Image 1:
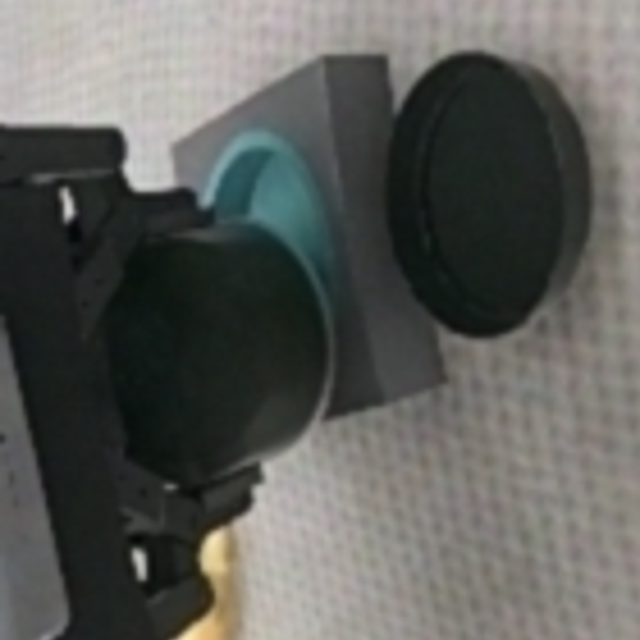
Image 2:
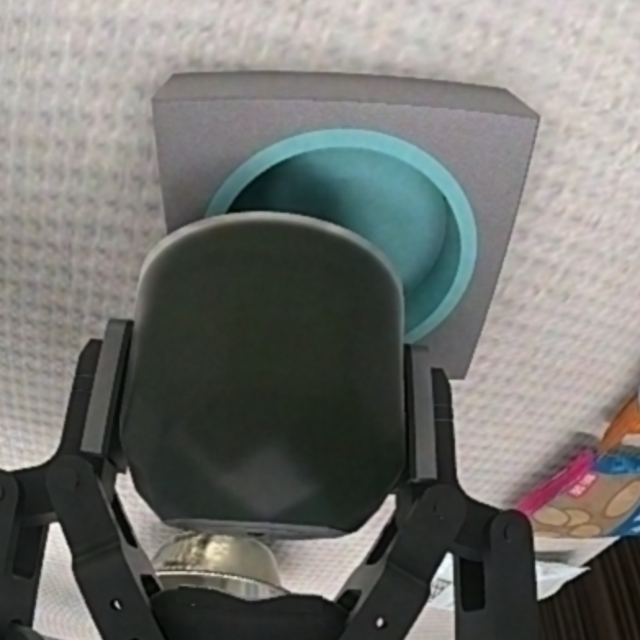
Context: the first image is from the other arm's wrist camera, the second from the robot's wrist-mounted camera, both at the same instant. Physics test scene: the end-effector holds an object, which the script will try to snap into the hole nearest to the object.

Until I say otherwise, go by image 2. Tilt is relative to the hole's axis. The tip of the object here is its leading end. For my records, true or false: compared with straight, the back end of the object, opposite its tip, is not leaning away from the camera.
False
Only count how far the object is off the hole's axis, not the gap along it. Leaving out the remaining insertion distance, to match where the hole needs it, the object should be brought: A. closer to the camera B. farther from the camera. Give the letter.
A
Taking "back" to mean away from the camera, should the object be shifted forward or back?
forward
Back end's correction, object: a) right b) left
a
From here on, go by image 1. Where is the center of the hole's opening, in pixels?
[262, 269]
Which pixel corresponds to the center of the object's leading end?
[246, 340]
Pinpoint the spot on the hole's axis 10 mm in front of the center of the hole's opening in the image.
[240, 274]
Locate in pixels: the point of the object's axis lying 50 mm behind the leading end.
[158, 367]
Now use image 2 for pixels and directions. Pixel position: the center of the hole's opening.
[339, 264]
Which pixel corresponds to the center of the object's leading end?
[269, 298]
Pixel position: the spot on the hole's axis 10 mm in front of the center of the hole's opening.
[341, 283]
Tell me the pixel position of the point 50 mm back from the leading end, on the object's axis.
[260, 470]
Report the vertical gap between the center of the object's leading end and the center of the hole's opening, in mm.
14.7 mm
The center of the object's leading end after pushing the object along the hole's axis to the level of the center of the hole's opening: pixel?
[271, 269]
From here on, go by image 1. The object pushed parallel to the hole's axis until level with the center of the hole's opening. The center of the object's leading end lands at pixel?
[279, 331]
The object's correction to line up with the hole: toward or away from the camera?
Away
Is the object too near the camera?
Yes
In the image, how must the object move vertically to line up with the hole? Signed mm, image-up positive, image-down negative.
+20.8 mm
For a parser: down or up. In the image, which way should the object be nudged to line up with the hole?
up
